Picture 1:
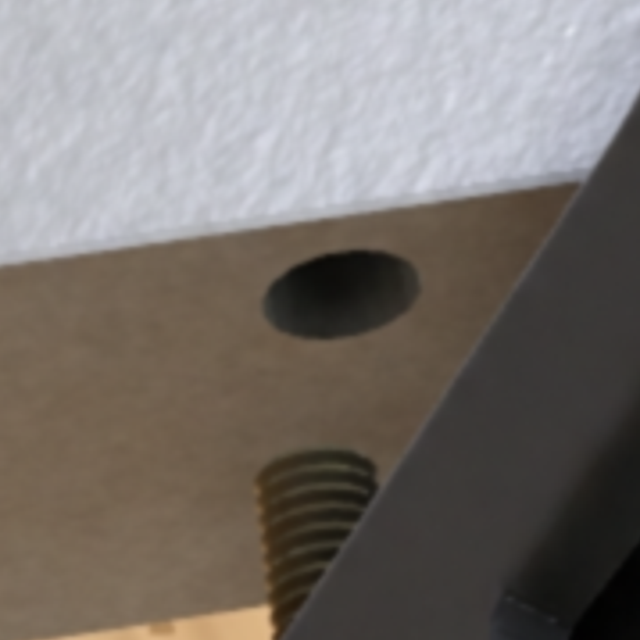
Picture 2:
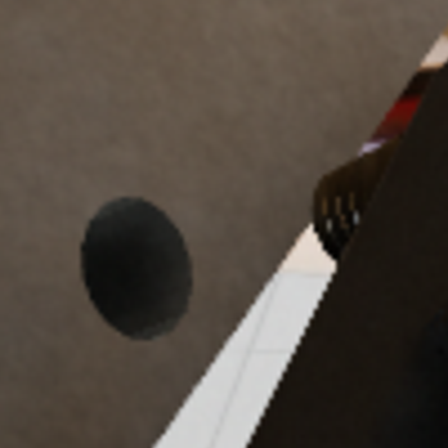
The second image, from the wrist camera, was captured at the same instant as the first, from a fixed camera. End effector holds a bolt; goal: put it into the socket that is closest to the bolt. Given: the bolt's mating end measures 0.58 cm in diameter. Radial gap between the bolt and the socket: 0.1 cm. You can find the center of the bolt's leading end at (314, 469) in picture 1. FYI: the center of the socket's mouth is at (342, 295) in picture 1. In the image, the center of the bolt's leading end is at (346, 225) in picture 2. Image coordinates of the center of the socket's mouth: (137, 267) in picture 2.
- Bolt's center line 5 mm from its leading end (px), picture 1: (326, 565)
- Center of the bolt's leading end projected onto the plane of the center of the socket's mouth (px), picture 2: (205, 282)
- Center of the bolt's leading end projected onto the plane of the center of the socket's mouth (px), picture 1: (275, 262)
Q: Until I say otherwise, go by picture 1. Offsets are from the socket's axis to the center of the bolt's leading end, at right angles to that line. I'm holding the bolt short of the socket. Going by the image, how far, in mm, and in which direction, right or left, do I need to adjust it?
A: 3 mm, right
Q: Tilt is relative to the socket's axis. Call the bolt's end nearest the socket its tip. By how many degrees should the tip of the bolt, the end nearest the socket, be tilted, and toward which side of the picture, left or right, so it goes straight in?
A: 3° to the left
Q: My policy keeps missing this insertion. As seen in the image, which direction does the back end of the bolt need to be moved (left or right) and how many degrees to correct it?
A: Right, 3 degrees
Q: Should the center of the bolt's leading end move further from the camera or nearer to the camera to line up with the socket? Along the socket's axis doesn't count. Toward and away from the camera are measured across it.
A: Further
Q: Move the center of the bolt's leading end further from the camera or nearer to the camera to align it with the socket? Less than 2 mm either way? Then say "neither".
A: Further
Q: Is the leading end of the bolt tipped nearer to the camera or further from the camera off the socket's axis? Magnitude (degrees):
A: 3° nearer
